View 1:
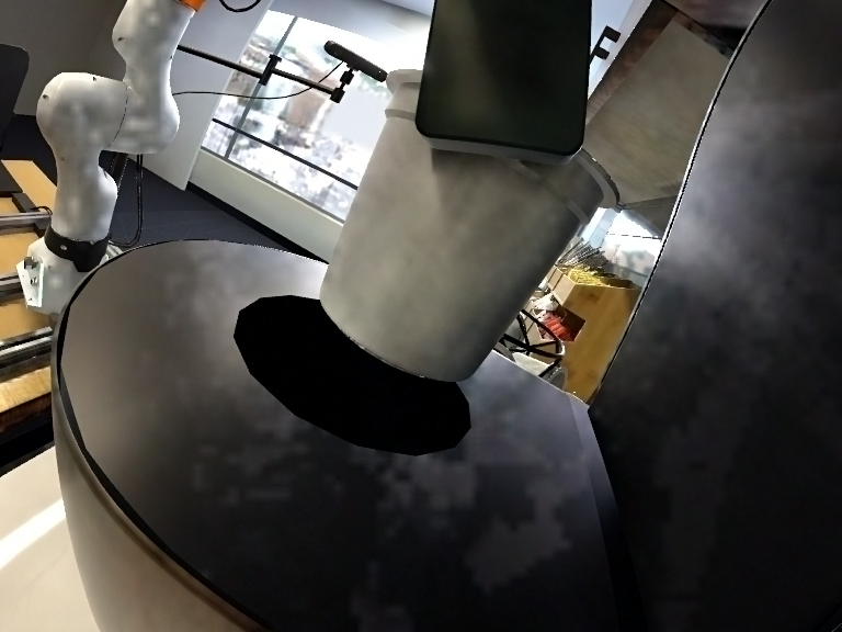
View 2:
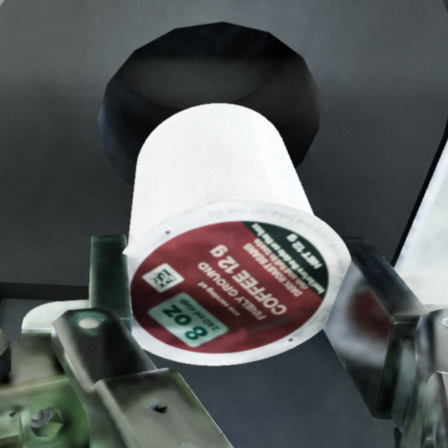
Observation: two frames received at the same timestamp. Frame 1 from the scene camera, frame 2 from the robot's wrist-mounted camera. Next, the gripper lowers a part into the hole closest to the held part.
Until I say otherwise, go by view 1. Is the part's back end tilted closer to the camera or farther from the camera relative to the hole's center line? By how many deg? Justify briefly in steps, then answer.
If it were straight, the part would be seen about 69° from end-on
It's seen about 71° from end-on
Its back end leans 71 - 69 = 2° farther from the camera, so its leading end points closer to the camera
=> Farther, 2°

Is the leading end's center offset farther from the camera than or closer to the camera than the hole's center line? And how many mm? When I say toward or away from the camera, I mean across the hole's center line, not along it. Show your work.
View 1: leading end at (394, 334), hole at (358, 361)
View 2: leading end at (209, 160), hole at (207, 123)
Let g be the gap along the axis, d the offset away from view 1's camera, and s the offset to the right in view 1
s ≈ 4.2 mm
In view 1 it looks 8.5 mm out along the axis: 0.89 g + 0.45 d - 0.01 s = 8.5
In view 2 it looks -0.6 mm across the axis (right is positive): 1.0 d - 0.04 s = -0.6
Solving: g = 9.8 mm, d = -0.4 mm
=> Closer, 0.4 mm

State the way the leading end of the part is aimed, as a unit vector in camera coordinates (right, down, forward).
[-0.47, 0.84, 0.26]

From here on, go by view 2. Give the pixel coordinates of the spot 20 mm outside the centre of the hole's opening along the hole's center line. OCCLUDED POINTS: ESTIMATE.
(213, 172)

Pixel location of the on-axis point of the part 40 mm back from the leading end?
(225, 276)

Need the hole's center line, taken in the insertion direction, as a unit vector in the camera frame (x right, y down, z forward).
[0.05, -0.72, 0.69]

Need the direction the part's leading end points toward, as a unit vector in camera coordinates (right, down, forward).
[0.02, -0.72, 0.69]

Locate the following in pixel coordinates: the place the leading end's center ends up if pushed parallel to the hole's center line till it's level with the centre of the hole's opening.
(206, 136)

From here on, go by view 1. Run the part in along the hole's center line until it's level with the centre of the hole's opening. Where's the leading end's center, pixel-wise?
(374, 371)

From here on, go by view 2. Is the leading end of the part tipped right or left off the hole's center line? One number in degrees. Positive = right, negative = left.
-1

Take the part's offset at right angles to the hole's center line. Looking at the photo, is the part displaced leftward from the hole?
Yes

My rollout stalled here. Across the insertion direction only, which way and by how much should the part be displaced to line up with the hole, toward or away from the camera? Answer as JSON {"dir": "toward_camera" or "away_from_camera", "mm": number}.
{"dir": "toward_camera", "mm": 4.2}
